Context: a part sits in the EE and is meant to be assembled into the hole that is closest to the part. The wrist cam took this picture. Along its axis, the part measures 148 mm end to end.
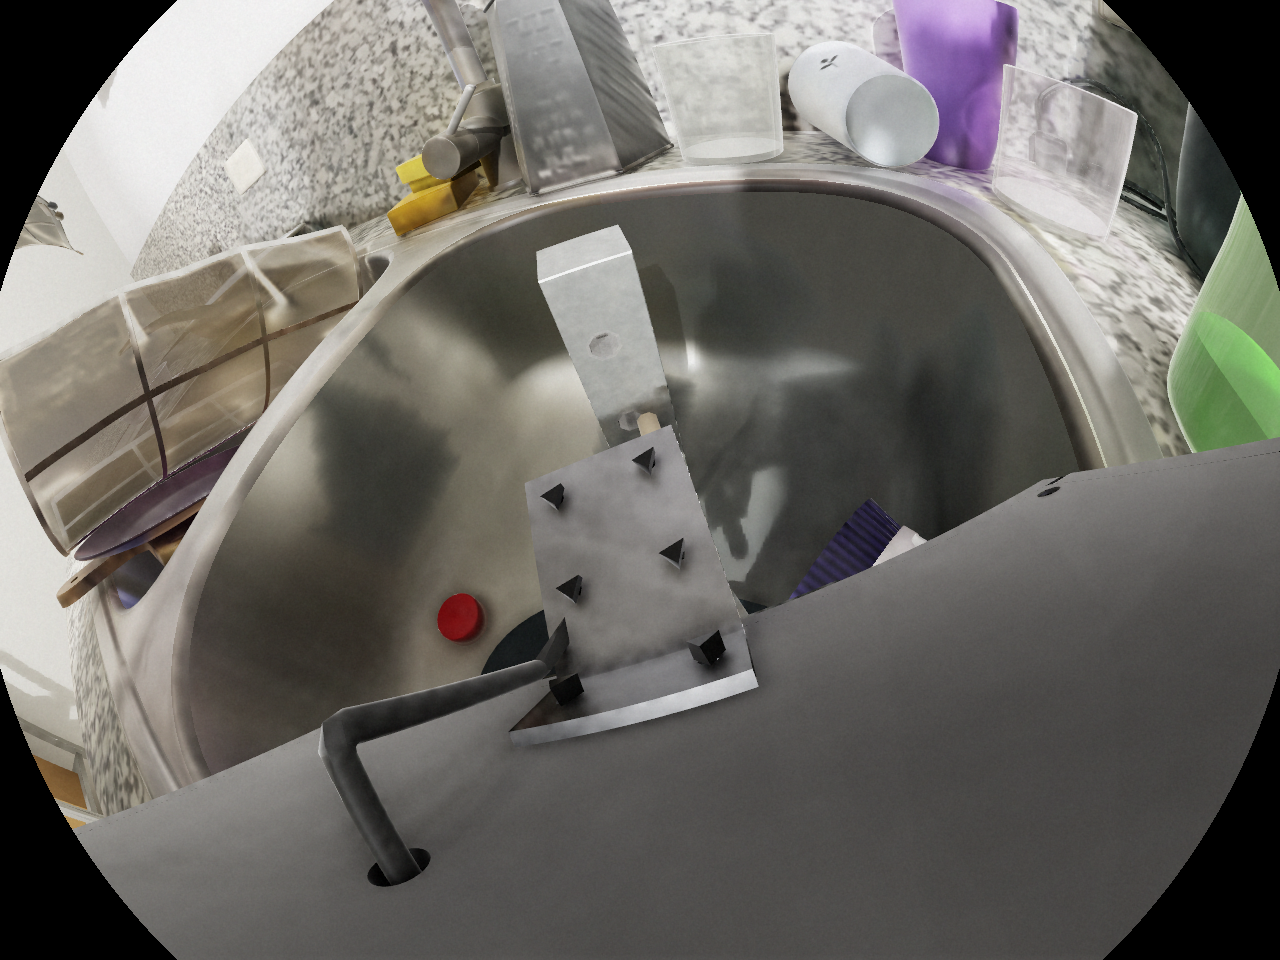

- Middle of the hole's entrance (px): (631, 421)
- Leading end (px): (647, 420)
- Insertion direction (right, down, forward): [-0.20, -0.76, 0.62]
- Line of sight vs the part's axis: 44°
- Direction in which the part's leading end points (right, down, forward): [-0.20, -0.75, 0.63]
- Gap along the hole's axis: 5 mm
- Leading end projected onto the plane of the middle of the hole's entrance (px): (645, 413)
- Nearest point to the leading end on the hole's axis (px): (633, 428)
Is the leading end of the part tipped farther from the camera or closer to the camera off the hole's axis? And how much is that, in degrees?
0°
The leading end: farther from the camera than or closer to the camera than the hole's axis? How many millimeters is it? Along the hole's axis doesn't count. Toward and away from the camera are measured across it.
2 mm closer
